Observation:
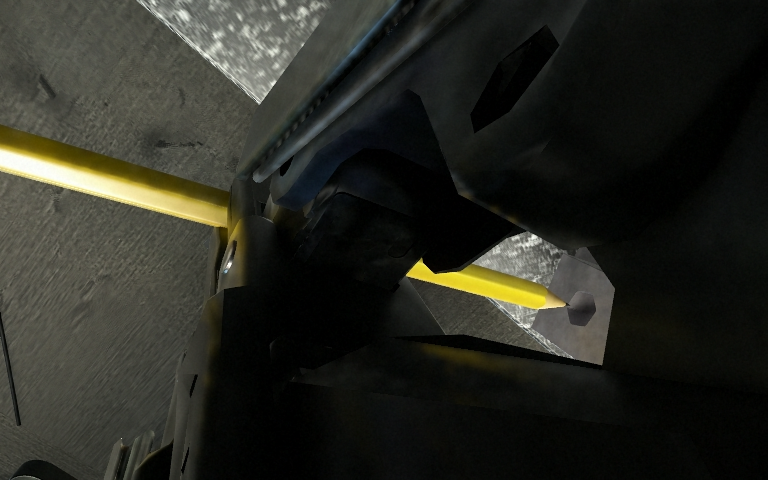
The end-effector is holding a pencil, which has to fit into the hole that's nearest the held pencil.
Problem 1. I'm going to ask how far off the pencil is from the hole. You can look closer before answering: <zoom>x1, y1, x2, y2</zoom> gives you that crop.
<zoom>470, 220, 640, 390</zoom>
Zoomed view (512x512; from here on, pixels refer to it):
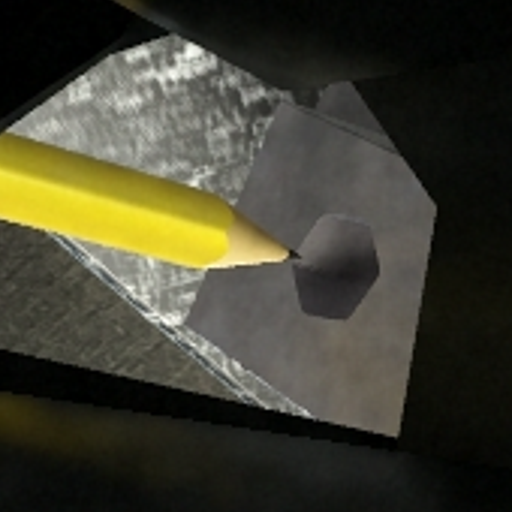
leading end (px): [301, 258]
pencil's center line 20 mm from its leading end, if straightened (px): [151, 212]
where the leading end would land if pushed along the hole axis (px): [312, 261]
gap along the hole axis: 1.6 mm
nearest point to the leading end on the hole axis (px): [323, 262]
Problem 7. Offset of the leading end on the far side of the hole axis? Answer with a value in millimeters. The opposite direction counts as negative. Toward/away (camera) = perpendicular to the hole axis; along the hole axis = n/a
3.1
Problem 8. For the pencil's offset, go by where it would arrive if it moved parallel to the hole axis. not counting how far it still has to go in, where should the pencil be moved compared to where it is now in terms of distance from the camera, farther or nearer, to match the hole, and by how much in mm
nearer, 3.1 mm
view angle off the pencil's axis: 40 deg
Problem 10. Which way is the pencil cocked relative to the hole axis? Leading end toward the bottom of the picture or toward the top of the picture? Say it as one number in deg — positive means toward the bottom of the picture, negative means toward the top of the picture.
-1
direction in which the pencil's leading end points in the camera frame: [0.82, 0.24, 0.52]
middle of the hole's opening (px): [334, 266]
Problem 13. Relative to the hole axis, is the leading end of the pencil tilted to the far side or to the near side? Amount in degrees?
far side, 7 deg
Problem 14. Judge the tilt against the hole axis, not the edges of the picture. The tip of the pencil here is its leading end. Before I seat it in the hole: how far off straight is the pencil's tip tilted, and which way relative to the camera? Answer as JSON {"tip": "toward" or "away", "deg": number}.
{"tip": "away", "deg": 7}
